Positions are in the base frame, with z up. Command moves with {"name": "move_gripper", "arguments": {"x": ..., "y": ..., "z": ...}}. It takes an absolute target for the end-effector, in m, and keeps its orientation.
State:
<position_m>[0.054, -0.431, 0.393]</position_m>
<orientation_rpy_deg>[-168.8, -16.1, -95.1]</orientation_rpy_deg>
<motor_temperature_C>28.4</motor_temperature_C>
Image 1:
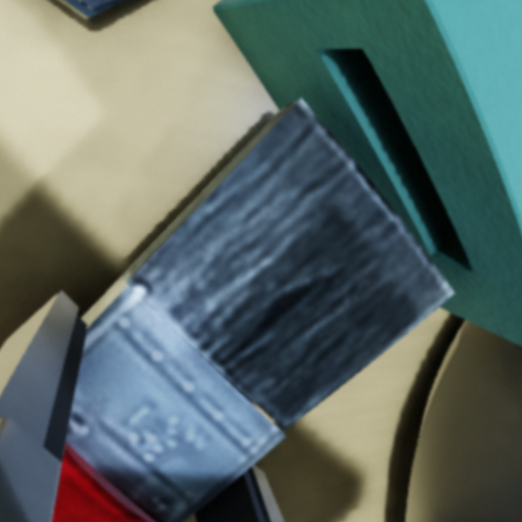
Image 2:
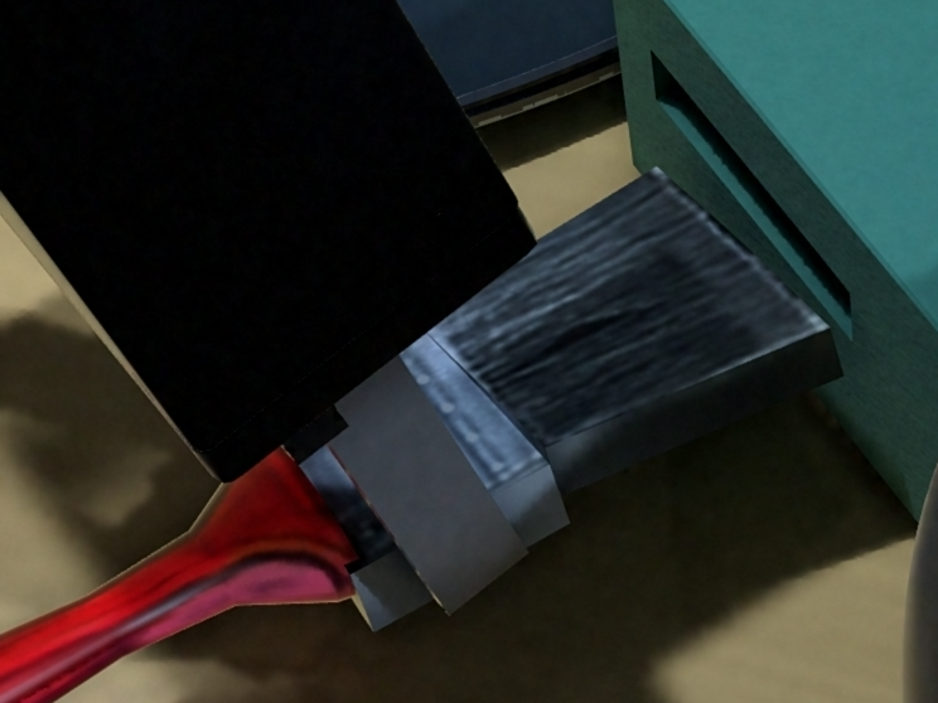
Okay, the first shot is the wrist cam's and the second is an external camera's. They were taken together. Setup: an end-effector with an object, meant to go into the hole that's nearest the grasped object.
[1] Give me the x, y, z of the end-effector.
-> [0.054, -0.431, 0.393]

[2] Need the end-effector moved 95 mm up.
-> {"name": "move_gripper", "arguments": {"x": 0.054, "y": -0.431, "z": 0.488}}
